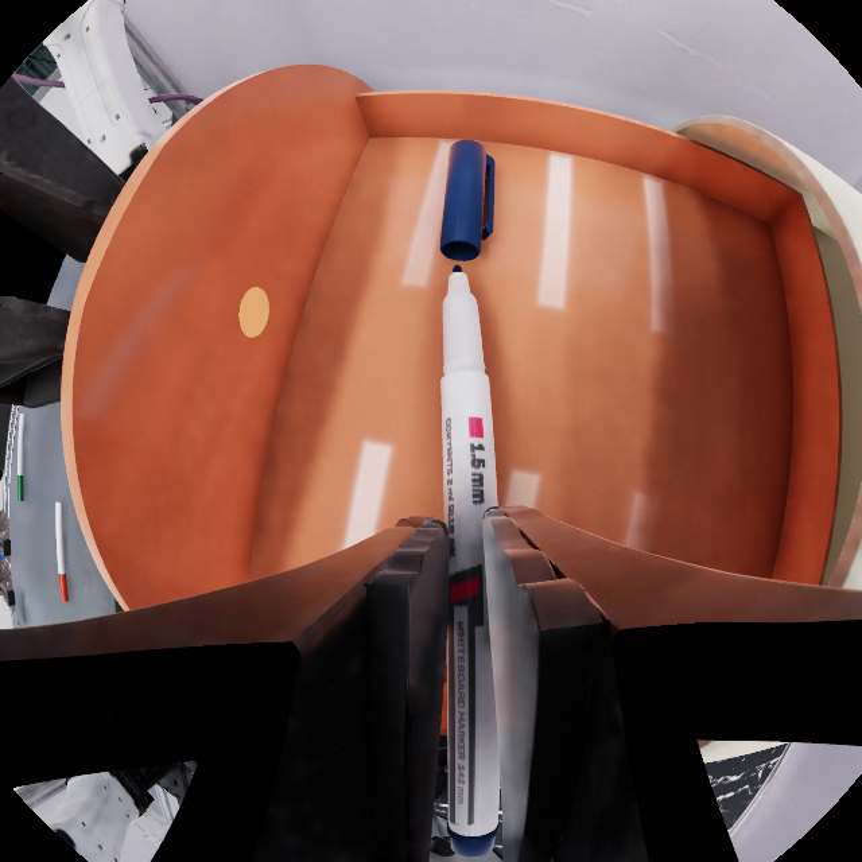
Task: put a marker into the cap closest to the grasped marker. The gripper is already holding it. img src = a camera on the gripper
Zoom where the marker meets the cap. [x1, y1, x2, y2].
[370, 230, 580, 440]
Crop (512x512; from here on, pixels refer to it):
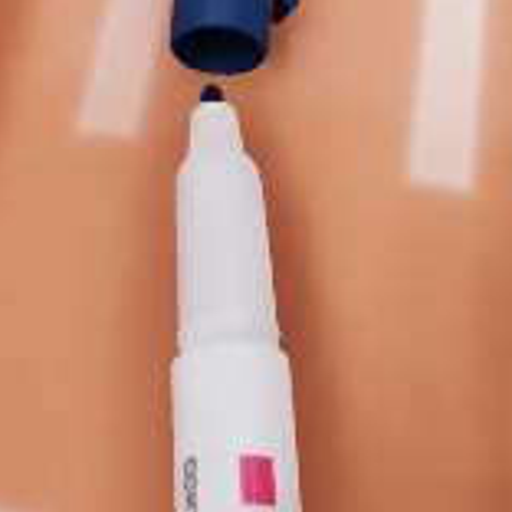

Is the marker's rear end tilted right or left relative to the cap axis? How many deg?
Right, 7 deg

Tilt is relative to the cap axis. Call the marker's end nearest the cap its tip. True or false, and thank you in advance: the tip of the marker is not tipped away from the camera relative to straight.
False

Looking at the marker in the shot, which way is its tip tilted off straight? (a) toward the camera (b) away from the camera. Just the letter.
b

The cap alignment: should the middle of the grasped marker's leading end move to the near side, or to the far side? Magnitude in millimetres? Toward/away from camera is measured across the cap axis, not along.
Far side, 4.7 mm

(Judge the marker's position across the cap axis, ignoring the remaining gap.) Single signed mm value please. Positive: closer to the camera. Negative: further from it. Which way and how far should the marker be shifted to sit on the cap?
-4.7
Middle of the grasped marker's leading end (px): (211, 85)
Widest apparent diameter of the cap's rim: 89 px
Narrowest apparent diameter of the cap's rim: 46 px
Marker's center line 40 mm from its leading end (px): (234, 447)
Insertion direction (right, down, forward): [0.10, -0.99, 0.09]
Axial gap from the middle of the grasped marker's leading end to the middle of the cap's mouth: 7.3 mm
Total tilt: 16 deg
